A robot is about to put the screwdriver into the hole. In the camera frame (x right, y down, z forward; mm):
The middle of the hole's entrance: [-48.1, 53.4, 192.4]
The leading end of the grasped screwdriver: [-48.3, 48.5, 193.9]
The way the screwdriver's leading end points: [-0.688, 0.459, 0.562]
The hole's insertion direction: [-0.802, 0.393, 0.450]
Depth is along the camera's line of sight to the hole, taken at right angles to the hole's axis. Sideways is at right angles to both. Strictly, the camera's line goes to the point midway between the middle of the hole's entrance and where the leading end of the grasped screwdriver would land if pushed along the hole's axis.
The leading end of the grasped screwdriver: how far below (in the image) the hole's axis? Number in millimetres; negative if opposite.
-4.8

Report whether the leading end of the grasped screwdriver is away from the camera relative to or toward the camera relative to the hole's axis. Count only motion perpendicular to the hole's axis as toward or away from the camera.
away

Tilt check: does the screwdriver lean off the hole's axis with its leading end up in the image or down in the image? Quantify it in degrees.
down, 4.9°

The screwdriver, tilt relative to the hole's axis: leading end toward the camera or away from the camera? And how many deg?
away, 8.6°
